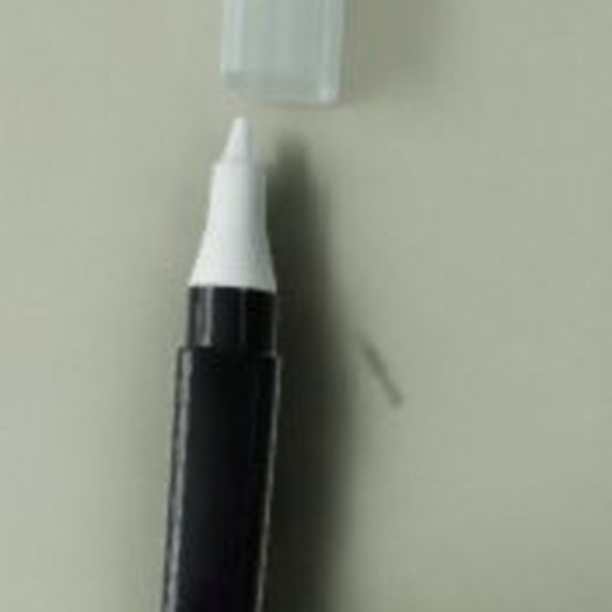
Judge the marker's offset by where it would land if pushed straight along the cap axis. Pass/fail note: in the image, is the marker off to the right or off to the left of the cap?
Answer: Off to the left
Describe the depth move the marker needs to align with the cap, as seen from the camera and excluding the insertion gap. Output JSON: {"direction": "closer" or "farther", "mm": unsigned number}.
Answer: {"direction": "closer", "mm": 2.1}
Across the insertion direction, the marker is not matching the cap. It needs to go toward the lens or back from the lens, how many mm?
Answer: Toward the lens, 2.1 mm.
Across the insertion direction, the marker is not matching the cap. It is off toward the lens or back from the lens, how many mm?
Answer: Back from the lens, 2.1 mm.
